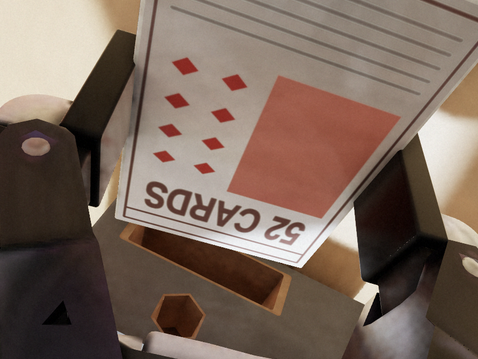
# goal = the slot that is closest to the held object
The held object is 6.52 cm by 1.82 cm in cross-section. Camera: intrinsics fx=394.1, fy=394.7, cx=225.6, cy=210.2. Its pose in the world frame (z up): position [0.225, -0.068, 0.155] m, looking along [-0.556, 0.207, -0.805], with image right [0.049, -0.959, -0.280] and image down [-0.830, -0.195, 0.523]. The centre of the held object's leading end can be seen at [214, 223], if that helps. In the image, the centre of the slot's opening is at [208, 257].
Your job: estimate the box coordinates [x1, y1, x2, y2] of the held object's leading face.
[113, 179, 301, 269]

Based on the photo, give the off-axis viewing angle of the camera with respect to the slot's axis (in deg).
35°

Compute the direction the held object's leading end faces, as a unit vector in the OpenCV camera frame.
[-0.28, 0.60, 0.75]

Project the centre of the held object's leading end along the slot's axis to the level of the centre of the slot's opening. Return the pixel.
[195, 270]

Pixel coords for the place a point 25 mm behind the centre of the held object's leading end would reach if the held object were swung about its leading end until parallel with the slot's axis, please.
[235, 175]

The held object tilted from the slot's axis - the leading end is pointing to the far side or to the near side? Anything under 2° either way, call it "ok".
ok

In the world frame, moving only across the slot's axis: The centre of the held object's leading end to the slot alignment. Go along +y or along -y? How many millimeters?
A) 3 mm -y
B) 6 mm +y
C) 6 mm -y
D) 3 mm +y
A

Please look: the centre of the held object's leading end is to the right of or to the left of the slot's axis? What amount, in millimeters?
left, 3 mm

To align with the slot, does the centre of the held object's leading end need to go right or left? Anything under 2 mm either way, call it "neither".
right

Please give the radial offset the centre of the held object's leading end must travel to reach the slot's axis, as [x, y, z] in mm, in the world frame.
[0.9, -2.9, -8.3]

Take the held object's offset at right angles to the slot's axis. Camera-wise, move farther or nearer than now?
Farther

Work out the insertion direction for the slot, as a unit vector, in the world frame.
[-0.93, 0.29, -0.20]

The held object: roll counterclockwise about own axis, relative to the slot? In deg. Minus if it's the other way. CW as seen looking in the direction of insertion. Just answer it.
+14

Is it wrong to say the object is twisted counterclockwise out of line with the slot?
No
